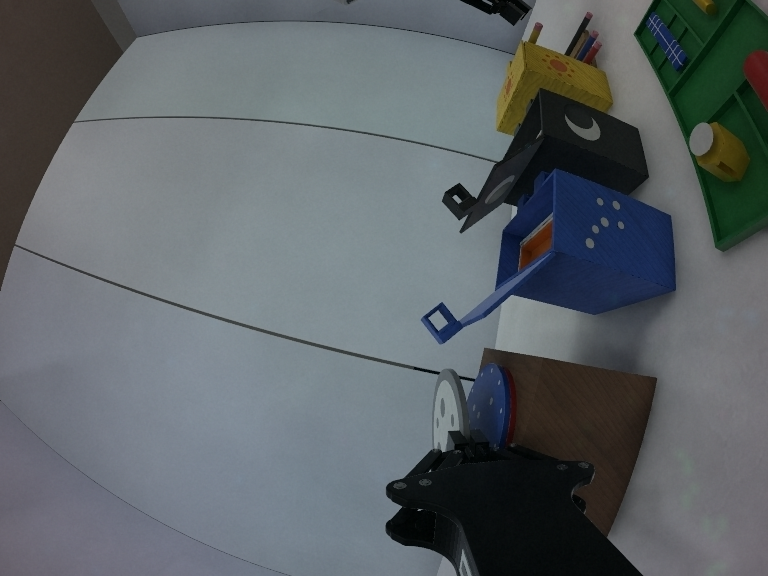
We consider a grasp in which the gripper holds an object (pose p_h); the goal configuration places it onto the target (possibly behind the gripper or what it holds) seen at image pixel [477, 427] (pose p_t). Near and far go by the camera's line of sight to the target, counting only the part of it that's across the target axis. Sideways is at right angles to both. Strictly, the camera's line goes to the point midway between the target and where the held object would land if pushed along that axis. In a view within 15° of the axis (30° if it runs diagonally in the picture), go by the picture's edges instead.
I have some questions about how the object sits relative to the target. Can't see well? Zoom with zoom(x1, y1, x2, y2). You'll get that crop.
zoom(340, 320, 590, 570)
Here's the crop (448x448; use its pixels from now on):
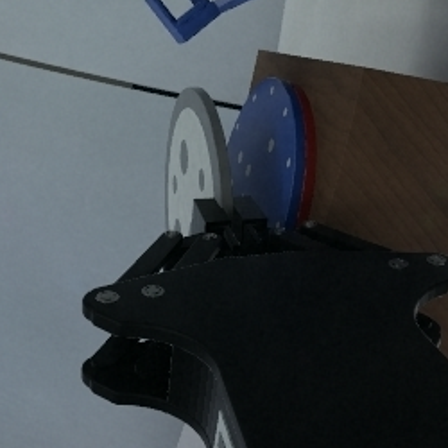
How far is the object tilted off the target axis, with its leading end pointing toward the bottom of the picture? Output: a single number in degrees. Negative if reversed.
-13
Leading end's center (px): (197, 205)
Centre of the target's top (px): (246, 192)
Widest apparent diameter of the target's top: 236 px
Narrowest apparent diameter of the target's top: 74 px
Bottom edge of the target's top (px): (222, 307)
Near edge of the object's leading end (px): (233, 213)
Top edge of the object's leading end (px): (194, 87)
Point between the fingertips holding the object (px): (217, 218)
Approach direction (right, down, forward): [0.97, 0.22, -0.04]
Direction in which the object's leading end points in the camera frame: [1.00, 0.02, 0.05]
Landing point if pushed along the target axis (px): (242, 212)
